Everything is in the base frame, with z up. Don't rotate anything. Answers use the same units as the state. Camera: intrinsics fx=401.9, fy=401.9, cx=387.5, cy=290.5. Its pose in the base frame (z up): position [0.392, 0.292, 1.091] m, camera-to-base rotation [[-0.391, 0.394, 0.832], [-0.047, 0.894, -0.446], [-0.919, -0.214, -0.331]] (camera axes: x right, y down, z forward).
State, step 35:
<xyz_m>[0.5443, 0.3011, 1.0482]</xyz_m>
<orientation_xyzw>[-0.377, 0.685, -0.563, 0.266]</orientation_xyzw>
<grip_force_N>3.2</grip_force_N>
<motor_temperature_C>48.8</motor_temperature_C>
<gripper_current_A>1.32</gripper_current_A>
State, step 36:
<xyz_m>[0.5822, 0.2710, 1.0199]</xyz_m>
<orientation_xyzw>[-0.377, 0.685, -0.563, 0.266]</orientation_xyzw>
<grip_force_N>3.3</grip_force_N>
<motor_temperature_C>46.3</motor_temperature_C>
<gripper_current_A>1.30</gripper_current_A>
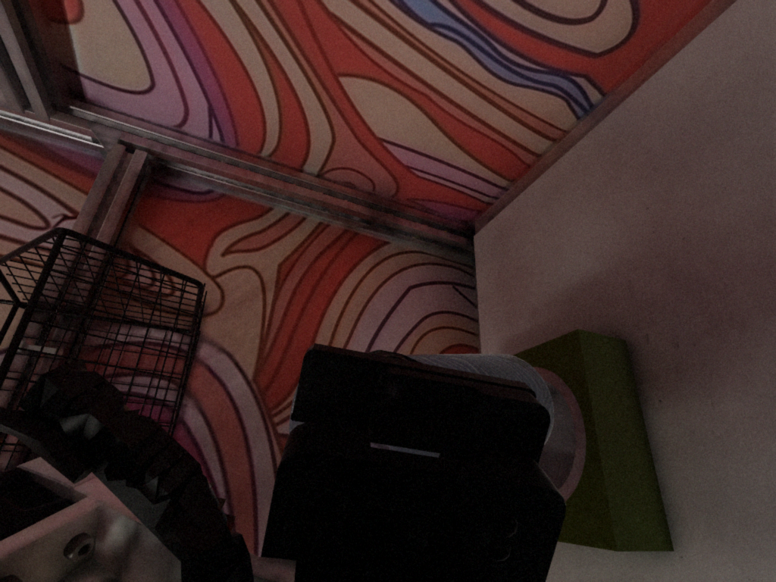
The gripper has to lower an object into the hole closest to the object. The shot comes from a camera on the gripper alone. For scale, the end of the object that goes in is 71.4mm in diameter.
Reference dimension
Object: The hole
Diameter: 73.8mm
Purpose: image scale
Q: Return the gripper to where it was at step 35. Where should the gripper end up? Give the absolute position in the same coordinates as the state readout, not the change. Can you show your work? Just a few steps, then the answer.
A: Now at [0.5822, 0.2710, 1.0199]
Move by [-0.0379, 0.0301, 0.0283]
x: 0.5822 - 0.0379 = 0.5443
y: 0.2710 + 0.0301 = 0.3011
z: 1.0199 + 0.0283 = 1.0482
Final answer: [0.5443, 0.3011, 1.0482]
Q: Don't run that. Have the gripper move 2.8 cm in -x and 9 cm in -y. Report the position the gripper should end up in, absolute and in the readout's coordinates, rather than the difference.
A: [0.5542, 0.1810, 1.0199]
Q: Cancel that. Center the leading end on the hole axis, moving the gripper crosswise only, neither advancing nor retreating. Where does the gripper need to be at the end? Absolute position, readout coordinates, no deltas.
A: [0.5777, 0.2896, 1.0199]
